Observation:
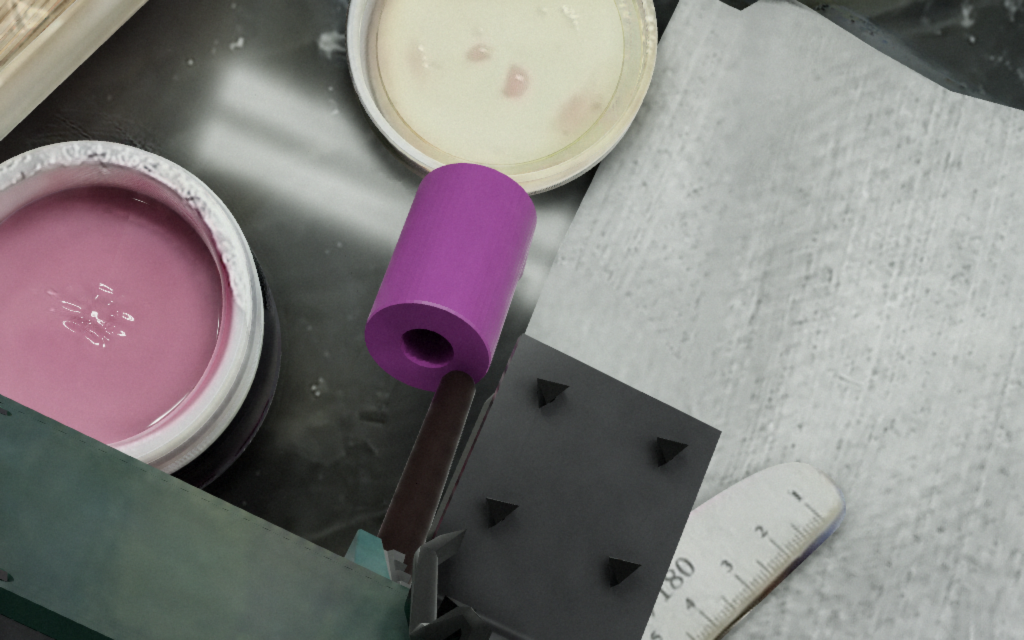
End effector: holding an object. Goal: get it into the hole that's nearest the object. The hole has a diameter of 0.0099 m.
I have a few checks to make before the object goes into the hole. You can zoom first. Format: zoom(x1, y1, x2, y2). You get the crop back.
zoom(350, 270, 570, 490)
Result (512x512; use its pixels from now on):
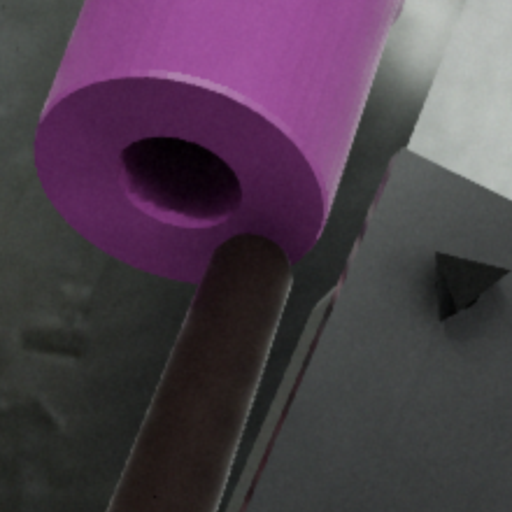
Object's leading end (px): (257, 252)
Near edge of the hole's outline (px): (192, 142)
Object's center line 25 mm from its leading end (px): (167, 496)
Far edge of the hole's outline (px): (164, 222)
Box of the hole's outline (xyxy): [114, 136, 242, 228]
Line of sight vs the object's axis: 50°
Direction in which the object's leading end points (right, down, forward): [0.25, -0.70, 0.67]
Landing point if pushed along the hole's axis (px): (260, 244)
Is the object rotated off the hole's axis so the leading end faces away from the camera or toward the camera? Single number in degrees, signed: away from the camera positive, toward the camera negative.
0
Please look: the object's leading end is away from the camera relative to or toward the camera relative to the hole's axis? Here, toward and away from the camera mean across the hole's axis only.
Away
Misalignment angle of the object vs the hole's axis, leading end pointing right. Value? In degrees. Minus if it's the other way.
1
